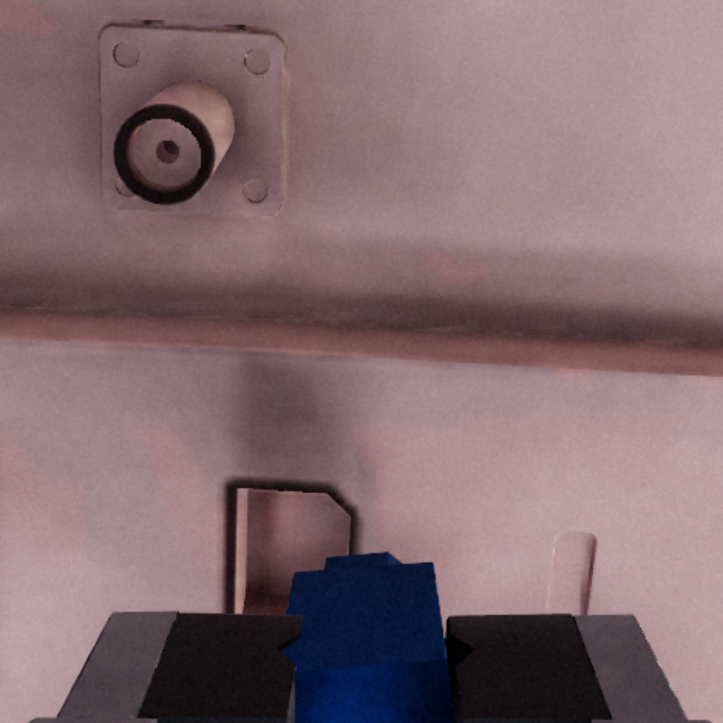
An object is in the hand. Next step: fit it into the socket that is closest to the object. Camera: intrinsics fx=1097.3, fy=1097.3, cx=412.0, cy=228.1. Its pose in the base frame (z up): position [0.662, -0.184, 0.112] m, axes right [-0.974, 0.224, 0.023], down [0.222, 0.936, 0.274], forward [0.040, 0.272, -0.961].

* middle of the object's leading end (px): (376, 639)
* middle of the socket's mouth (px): (290, 580)
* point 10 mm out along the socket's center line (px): (281, 643)
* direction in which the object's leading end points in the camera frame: [-0.03, -0.10, 0.99]

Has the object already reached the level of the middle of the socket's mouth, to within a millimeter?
no
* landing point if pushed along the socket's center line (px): (376, 581)

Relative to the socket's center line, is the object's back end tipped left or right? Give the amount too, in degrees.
left, 1°

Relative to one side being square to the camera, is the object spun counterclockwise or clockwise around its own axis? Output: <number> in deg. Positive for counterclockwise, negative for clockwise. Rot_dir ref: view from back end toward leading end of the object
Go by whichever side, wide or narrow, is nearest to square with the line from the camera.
+6

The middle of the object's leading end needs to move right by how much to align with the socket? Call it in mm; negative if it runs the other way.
-8.6

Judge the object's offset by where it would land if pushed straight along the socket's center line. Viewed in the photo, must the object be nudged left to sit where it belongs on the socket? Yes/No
Yes

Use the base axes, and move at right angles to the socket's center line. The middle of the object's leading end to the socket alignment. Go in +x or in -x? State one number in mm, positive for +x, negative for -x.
+8.4

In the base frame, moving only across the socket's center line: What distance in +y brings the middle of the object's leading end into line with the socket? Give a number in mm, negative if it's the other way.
-2.2

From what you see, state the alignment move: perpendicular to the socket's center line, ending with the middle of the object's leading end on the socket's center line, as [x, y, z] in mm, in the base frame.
[8.4, -2.2, 0.0]

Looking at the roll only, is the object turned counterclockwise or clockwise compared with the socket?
counterclockwise

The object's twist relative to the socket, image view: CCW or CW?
CCW

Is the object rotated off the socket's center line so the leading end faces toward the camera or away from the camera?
away

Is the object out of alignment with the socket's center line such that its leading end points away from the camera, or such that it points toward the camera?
away

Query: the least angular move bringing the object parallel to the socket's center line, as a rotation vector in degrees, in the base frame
[-10, 2, 0]

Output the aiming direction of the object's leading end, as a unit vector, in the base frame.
[0.04, 0.17, -0.98]
